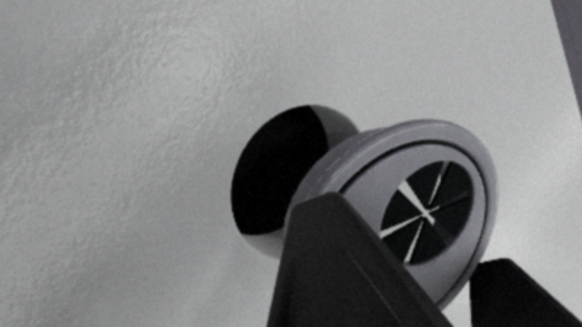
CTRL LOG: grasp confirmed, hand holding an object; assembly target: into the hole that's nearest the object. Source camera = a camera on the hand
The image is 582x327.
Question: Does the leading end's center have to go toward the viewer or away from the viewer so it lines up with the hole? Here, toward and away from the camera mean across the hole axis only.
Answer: away
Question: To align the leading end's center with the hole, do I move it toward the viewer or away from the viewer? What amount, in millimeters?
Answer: away, 17.6 mm
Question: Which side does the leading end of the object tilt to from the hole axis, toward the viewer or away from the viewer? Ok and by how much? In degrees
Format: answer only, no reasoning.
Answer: away, 1°
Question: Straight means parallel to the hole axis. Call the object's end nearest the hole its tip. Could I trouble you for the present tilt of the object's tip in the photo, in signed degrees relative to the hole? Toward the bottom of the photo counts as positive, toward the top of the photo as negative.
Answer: -8°
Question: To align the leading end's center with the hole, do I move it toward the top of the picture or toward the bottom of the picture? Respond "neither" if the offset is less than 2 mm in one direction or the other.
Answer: neither
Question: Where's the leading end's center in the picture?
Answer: (369, 218)
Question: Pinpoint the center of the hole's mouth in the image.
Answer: (306, 185)
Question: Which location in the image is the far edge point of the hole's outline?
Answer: (358, 212)
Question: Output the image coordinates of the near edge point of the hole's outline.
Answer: (242, 152)
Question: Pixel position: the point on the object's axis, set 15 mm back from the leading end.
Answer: (405, 247)
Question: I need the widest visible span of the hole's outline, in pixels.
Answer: 162 px
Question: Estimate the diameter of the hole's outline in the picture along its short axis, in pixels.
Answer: 130 px
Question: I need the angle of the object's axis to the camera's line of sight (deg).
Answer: 45°
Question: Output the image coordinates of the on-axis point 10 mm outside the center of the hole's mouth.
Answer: (324, 195)
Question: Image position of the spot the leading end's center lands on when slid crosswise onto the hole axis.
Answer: (410, 240)
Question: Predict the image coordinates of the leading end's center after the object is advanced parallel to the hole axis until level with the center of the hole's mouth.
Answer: (265, 163)
